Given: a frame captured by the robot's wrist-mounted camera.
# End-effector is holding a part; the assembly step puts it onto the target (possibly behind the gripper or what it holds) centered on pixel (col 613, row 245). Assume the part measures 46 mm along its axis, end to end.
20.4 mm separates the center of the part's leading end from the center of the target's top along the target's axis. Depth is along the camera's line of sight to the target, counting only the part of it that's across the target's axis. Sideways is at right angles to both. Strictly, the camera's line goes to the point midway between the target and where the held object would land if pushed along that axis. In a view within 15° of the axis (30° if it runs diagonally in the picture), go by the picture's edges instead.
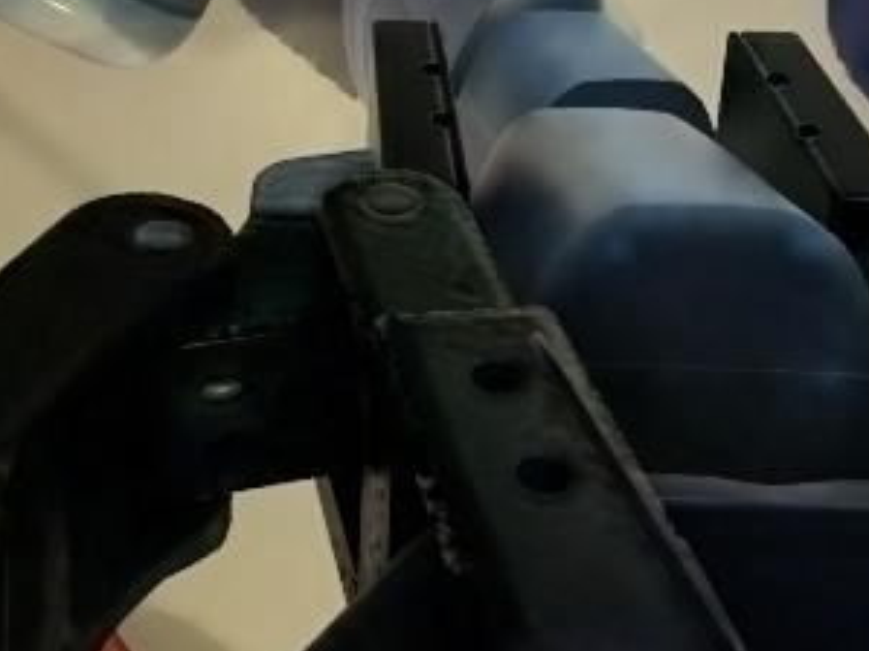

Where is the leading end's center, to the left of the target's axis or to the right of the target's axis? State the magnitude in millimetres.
7.2 mm left

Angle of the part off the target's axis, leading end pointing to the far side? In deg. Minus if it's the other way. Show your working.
If it were straight, the part would be seen about 34° from end-on
It's seen about 20° from end-on
Its back end leans 34 - 20 = 14° to the near side, so its leading end points to the far side
Final answer: 14

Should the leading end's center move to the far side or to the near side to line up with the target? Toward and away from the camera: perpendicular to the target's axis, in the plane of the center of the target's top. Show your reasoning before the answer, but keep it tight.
Leading end at (591, 329), target at (613, 245)
Gap along the axis ≈ 20.4 mm
Pushed straight on, it lands at (533, 241)
Its miss has a component of 49.1 px to the near side
Scale that way ≈ 7.85 px/mm
Offset = 49.1 / 7.85 = 6.3 mm
Final answer: far side

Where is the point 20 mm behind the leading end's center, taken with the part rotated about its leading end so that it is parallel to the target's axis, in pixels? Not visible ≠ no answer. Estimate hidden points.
(664, 438)

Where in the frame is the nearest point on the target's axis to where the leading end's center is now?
(681, 332)
